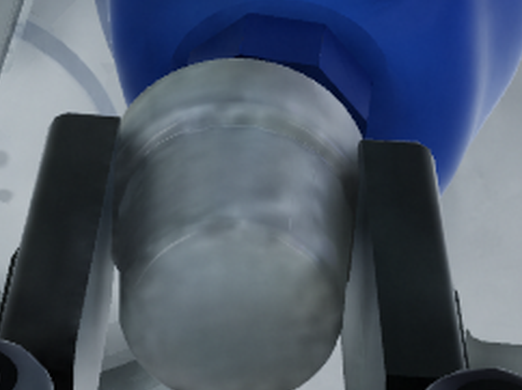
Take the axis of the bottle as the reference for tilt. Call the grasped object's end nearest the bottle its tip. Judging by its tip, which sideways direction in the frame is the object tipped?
Left

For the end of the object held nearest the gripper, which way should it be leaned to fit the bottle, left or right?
left

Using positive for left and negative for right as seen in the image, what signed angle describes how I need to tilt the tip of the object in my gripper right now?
-6°

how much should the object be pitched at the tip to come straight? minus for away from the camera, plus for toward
+2°

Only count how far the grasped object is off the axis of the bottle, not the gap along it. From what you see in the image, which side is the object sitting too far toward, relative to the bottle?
The left
